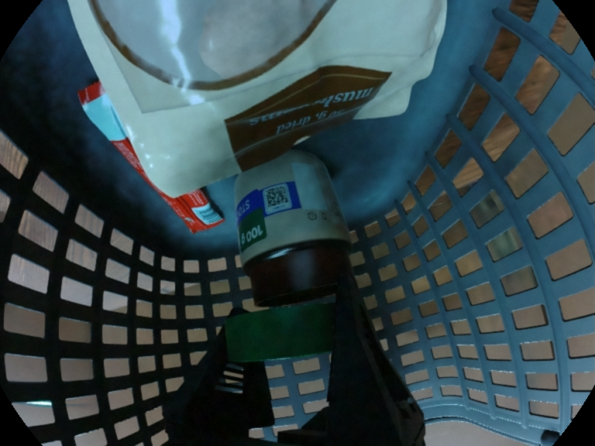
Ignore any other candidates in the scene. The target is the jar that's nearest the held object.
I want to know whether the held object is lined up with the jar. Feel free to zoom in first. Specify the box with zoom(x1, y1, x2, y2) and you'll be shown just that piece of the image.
zoom(160, 176, 430, 446)
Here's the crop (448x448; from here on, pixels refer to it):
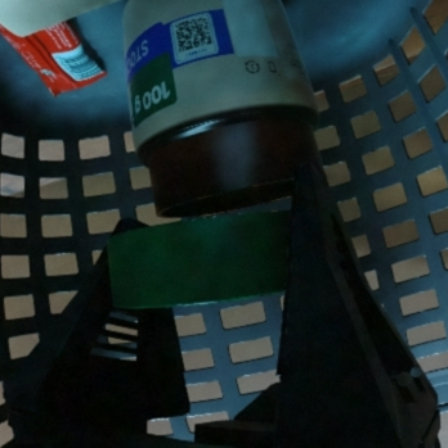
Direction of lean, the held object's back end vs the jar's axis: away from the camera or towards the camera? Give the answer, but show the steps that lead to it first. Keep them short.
If it were straight, the held object would be seen about 88° from end-on
It's seen about 82° from end-on
Its back end leans 88 - 82 = 6° towards the camera, so its leading end points away from the camera
Final answer: Towards
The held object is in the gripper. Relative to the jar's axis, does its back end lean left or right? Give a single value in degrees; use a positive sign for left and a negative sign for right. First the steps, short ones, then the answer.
Leading end at (214, 235)
20 mm back along its center line: (222, 296)
If it were straight, that would be at (227, 295)
The difference has a component of 4.2 px left
At about 3.25 px/mm, that's 4.2 / 3.25 = 1.3 mm
Its back end leans asin(1.3 / 20) = 4° that way, so its leading end points right
Final answer: 4
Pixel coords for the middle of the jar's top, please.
(242, 200)
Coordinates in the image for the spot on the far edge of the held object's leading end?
(219, 245)
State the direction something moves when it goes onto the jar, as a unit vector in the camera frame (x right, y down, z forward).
[-0.20, -0.89, 0.42]
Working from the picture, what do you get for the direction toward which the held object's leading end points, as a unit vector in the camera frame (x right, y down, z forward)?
[-0.14, -0.85, 0.51]
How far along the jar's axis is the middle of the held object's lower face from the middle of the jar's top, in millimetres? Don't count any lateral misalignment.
10.1 mm
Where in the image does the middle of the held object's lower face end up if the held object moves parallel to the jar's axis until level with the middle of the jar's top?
(208, 204)
